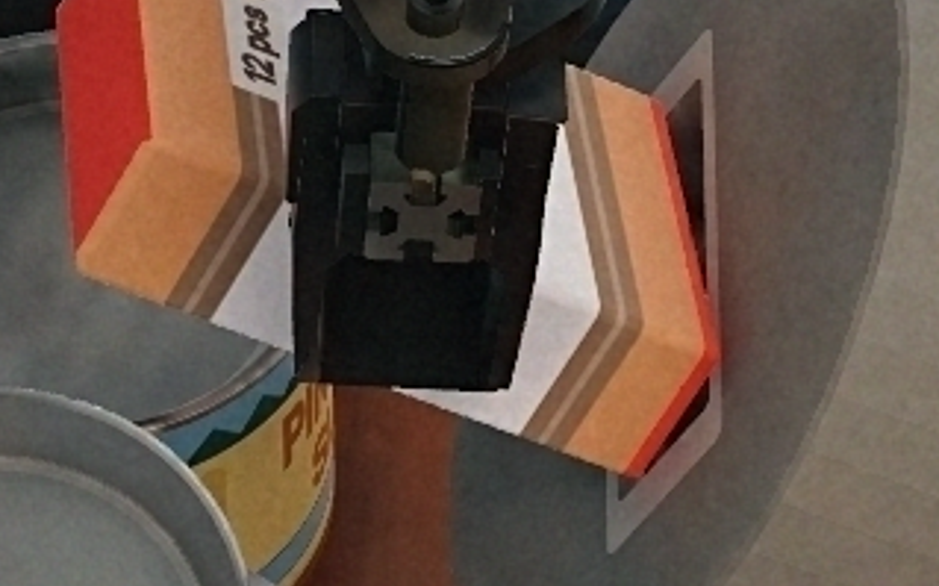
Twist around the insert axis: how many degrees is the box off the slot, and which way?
14°, counterclockwise
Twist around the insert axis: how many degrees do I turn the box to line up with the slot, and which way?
14°, clockwise
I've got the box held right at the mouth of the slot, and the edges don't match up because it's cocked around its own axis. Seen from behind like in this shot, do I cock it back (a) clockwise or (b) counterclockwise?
a
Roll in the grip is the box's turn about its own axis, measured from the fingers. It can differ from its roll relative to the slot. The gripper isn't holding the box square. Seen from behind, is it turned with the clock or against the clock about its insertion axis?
It's turned against the clock.
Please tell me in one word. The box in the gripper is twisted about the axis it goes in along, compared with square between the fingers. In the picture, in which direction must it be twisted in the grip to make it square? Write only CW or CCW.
CW
